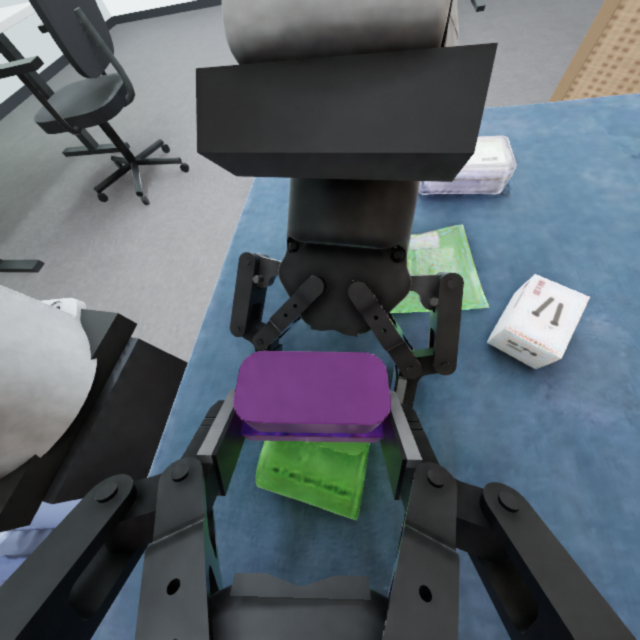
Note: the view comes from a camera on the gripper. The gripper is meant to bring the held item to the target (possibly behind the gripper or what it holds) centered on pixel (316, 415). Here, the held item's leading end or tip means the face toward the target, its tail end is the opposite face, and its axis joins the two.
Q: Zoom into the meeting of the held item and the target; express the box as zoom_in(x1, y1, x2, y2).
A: zoom_in(200, 290, 420, 510)
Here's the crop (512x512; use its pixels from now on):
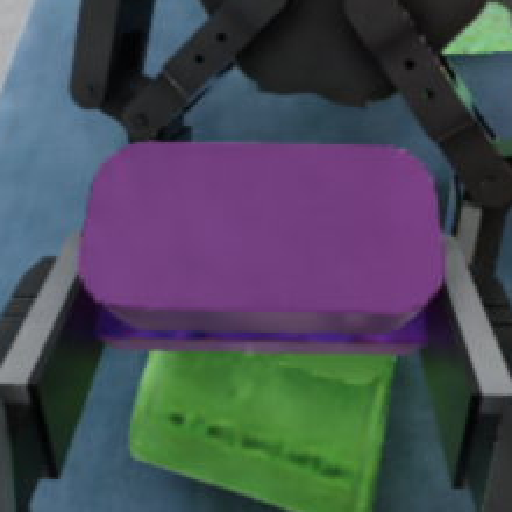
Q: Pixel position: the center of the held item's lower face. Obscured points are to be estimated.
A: (265, 277)
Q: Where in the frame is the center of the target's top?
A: (271, 292)
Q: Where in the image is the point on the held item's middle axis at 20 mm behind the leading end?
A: (263, 254)
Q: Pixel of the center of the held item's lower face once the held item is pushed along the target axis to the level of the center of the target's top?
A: (269, 281)
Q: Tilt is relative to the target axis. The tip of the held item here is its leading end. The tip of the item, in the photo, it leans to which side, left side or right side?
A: left
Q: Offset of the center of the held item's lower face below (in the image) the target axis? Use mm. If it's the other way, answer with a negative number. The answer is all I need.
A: -3
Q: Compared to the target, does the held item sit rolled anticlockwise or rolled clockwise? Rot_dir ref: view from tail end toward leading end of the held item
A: anticlockwise
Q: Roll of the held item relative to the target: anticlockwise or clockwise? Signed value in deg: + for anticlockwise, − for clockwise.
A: 14
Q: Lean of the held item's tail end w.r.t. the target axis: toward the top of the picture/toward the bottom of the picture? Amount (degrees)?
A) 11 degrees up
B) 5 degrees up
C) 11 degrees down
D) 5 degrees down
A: B
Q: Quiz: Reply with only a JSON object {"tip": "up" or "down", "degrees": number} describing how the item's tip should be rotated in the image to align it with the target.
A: {"tip": "up", "degrees": 5}
